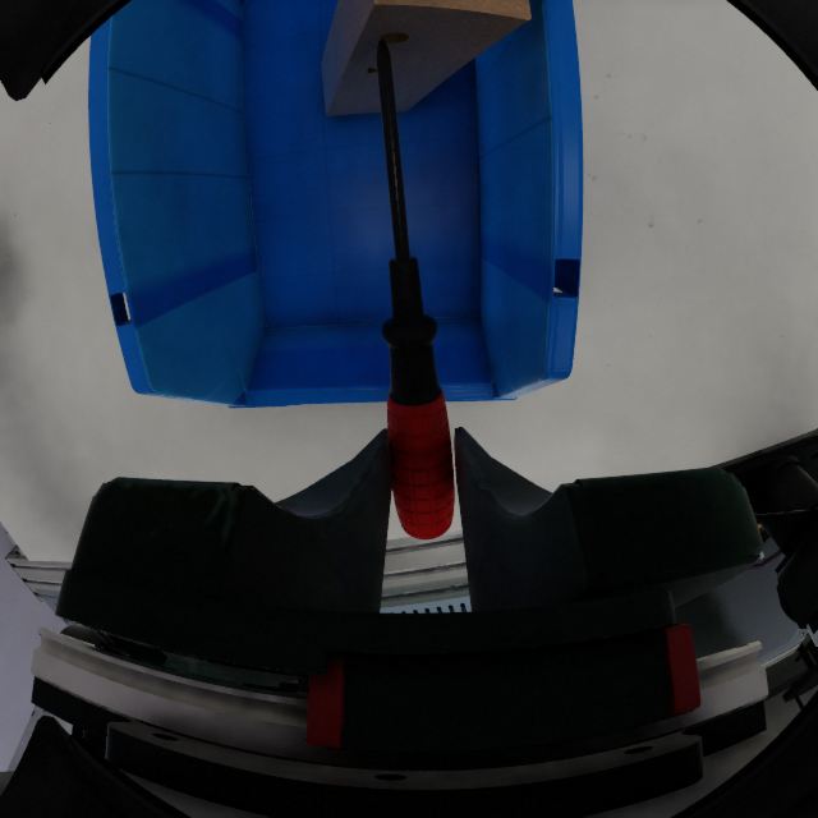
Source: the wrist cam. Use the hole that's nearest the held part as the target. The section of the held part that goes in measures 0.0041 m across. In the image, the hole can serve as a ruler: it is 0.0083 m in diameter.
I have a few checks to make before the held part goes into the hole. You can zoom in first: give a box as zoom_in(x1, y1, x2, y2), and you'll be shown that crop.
zoom_in(320, 0, 460, 140)
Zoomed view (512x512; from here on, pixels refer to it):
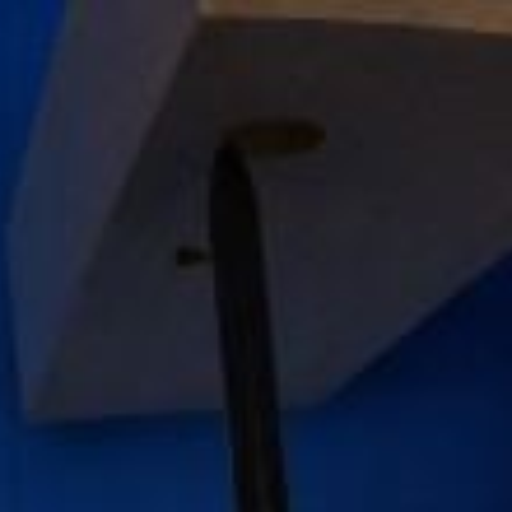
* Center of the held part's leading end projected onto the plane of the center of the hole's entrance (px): (224, 124)
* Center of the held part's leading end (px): (226, 146)
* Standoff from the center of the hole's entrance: 2.1 mm
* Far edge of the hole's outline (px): (272, 157)
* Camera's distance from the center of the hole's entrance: 13.3 cm
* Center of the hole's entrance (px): (271, 138)
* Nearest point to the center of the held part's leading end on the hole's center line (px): (273, 161)

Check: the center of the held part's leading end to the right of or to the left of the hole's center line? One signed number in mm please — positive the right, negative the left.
-3.4

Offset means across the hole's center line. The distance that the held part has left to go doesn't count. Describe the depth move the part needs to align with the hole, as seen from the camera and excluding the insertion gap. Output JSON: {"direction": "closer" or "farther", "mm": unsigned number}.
{"direction": "farther", "mm": 4.0}

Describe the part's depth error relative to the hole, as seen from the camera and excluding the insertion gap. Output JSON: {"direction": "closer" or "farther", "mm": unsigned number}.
{"direction": "closer", "mm": 4.0}
